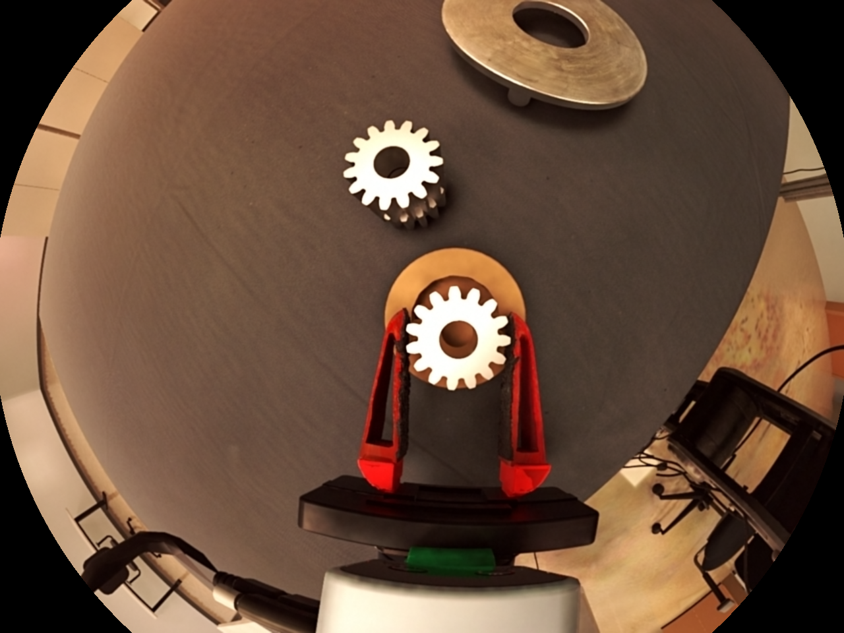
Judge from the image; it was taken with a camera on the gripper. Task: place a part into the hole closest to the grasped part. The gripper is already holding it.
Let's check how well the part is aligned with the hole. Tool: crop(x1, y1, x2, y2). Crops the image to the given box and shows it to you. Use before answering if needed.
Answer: crop(360, 220, 530, 390)
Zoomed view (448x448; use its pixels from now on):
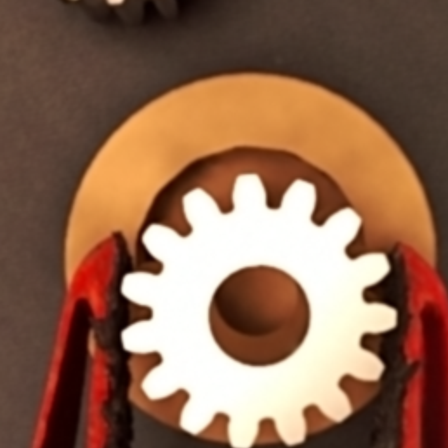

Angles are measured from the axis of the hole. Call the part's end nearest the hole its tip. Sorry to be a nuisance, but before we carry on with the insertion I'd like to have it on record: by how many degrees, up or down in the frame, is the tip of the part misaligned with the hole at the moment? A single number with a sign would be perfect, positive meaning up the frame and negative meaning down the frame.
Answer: -2°

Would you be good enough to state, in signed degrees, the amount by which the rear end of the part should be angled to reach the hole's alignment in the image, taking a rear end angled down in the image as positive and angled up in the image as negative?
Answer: +2°

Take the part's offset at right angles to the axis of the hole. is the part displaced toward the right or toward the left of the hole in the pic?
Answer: toward the right

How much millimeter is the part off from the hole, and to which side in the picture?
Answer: 0.8 mm to the right

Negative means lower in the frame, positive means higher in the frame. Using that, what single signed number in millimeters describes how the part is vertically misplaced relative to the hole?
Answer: -4.5 mm
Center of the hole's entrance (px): [251, 264]
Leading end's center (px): [255, 294]
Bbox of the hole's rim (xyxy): [135, 145, 368, 378]
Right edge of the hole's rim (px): [368, 266]
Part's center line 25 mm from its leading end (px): [259, 315]
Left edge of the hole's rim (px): [133, 263]
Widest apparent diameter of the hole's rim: 233 px
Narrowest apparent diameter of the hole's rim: 231 px
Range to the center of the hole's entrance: 14.8 cm
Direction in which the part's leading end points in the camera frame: [0.10, -0.08, 0.99]
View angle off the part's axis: 7°
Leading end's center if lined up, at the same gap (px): [251, 269]
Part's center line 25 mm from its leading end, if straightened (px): [258, 322]
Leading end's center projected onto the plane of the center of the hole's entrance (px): [255, 288]
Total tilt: 2°
